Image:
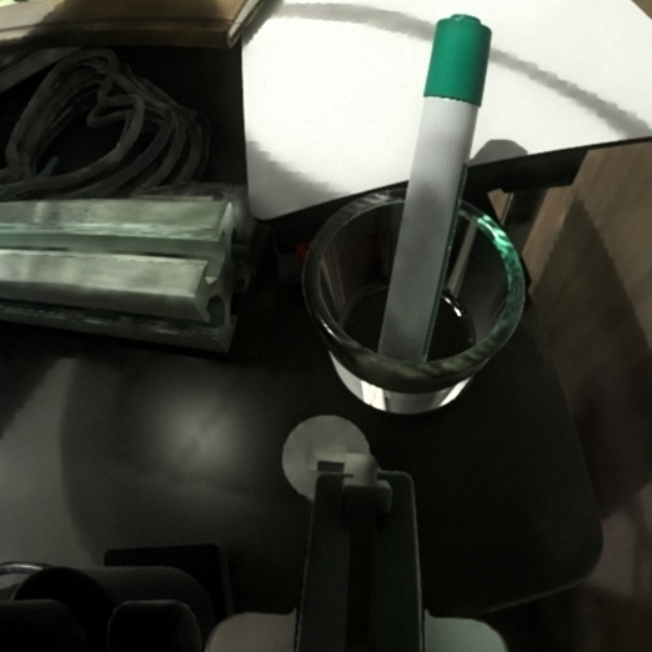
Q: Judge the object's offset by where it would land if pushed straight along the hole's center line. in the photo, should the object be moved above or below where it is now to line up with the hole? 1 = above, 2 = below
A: 1

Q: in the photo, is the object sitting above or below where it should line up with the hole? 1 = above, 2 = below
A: 2

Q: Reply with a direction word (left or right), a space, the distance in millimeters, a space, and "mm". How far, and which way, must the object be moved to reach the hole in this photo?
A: left 9.3 mm

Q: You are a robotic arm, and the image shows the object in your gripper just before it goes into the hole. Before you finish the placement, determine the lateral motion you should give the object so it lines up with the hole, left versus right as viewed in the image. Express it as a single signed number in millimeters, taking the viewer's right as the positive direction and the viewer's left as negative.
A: -9.3 mm

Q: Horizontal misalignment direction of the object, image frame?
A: right

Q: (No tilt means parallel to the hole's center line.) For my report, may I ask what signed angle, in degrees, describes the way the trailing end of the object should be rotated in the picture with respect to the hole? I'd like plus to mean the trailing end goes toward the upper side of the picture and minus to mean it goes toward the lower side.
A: +16°

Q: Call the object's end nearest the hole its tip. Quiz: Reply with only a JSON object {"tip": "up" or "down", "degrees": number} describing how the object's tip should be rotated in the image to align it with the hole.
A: {"tip": "down", "degrees": 16}

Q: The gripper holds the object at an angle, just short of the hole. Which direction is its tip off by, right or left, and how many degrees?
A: Left, 2 degrees
